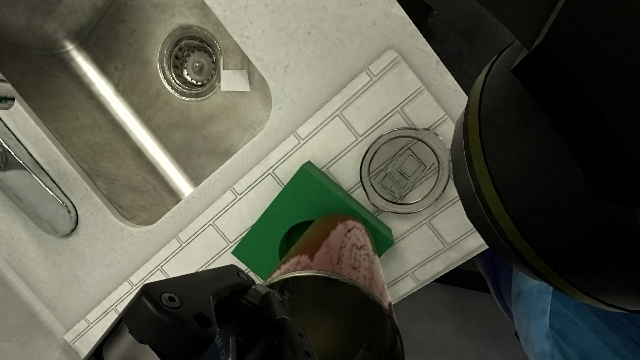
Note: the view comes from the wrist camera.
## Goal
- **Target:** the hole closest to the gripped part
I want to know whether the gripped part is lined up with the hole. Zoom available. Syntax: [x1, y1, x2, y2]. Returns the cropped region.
[230, 70, 520, 360]
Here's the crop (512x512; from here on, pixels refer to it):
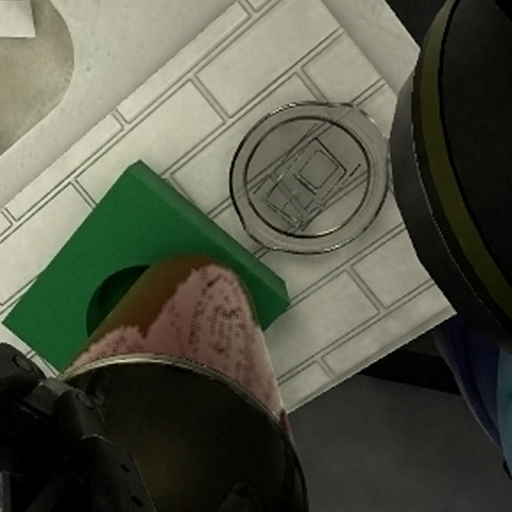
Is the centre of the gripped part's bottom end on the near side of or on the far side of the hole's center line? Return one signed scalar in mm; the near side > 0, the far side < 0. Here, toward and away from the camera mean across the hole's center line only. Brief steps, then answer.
Leading end at [191, 313], hole at [147, 326]
Gap along the axis ≈ 8.2 mm
Pushed straight in, it lands at [192, 307]
Its miss has a component of 31.7 px to the near side
Scale that way ≈ 1.62 px/mm
Offset = 31.7 / 1.62 = 19.6 mm
Answer: 19.6
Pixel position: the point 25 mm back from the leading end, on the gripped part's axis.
[187, 332]
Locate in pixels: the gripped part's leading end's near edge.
[208, 255]
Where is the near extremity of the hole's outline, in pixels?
[164, 268]
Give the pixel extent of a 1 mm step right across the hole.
1.7
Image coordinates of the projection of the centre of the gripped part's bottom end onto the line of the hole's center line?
[145, 333]
